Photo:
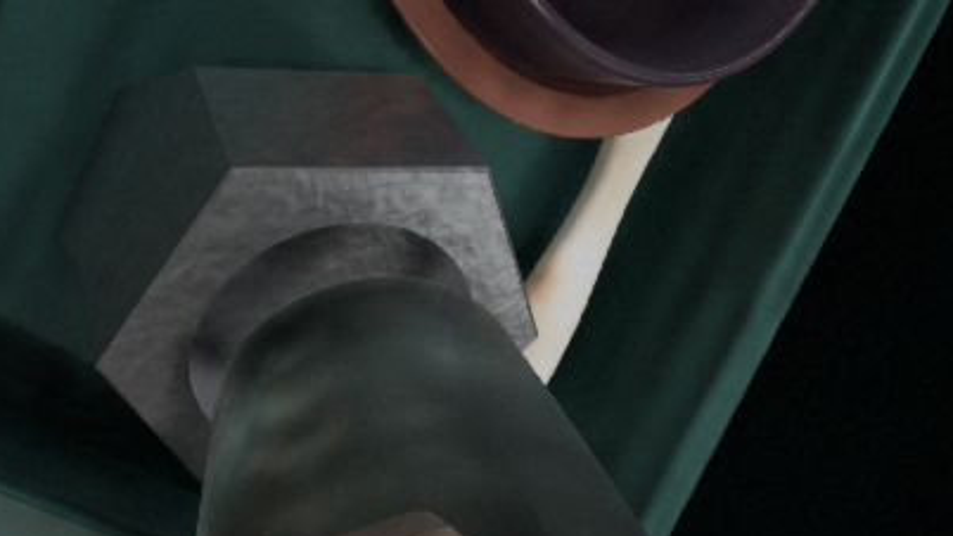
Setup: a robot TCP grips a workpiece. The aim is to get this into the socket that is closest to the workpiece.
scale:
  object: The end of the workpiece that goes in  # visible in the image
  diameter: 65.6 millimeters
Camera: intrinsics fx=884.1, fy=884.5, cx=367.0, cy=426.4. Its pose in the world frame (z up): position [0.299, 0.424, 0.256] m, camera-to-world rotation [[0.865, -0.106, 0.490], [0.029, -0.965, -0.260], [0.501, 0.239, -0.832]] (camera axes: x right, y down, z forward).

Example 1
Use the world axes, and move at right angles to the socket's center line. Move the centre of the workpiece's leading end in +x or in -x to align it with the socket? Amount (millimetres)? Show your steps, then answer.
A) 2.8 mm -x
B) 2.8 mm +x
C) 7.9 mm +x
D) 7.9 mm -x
Move right ≈ -2.4 mm, along [0.83, 0.41, 0.37]
Move away from the camera ≈ 18.6 mm, along [0.53, -0.77, -0.35]
x: -2.4 × 0.83 + 18.6 × 0.53 = 7.9 mm
Final answer: C

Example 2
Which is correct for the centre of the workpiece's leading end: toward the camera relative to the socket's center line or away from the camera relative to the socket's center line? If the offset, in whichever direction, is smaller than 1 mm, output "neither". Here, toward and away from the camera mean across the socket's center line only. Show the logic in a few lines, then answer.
Leading end at [366, 391], socket at [335, 351]
Gap along the axis ≈ 32.4 mm
Pushed straight in, it lands at [320, 287]
Its miss has a component of 65.2 px toward the camera
Scale that way ≈ 3.5 px/mm
Offset = 65.2 / 3.5 = 18.6 mm
Final answer: toward

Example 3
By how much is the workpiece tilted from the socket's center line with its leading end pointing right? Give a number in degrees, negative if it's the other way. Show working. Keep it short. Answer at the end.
Leading end at [366, 391]
20 mm back along its center line: [385, 475]
If it were straight, that would be at [400, 471]
The difference has a component of 15.1 px left
At about 5.93 px/mm, that's 15.1 / 5.93 = 2.5 mm
Its rear end leans asin(2.5 / 20) = 7° that way, so its leading end points right
Final answer: +7

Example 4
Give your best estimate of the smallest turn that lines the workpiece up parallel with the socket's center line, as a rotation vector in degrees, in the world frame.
[-3, 6, 3]

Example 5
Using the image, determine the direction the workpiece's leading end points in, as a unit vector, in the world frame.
[0.26, 0.53, -0.81]

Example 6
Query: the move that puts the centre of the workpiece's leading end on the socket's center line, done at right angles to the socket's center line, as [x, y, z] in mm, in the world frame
[7.9, -15.3, -7.4]

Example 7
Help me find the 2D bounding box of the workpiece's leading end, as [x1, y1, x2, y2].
[217, 271, 509, 486]

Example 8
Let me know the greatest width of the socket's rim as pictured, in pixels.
294

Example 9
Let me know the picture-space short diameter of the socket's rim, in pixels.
217

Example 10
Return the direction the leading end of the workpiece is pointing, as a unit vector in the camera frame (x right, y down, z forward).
[-0.17, -0.73, 0.66]
